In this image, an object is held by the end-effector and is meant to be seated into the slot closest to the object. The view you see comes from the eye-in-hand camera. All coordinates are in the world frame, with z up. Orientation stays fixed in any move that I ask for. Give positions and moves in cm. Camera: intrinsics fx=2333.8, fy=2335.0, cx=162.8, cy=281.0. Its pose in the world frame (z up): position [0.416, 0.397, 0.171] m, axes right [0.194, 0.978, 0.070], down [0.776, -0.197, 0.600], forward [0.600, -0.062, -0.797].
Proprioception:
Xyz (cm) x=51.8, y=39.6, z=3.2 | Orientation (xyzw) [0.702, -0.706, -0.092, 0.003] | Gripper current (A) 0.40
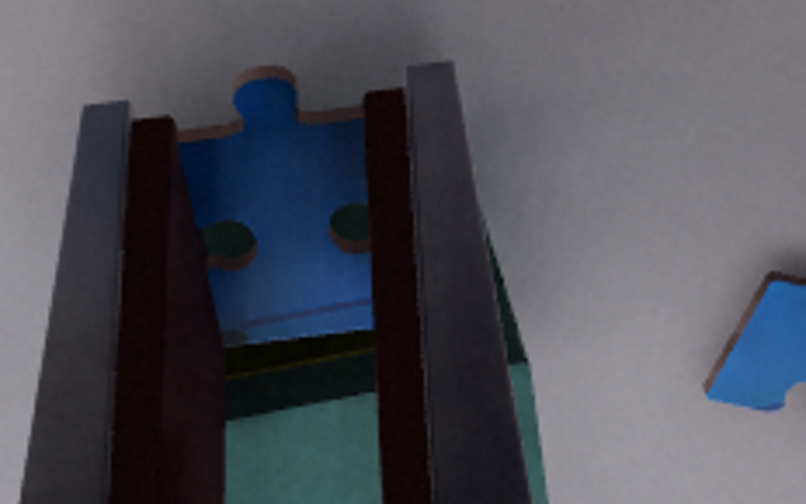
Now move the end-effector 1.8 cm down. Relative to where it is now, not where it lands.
x=0.0, y=0.0, z=-1.8
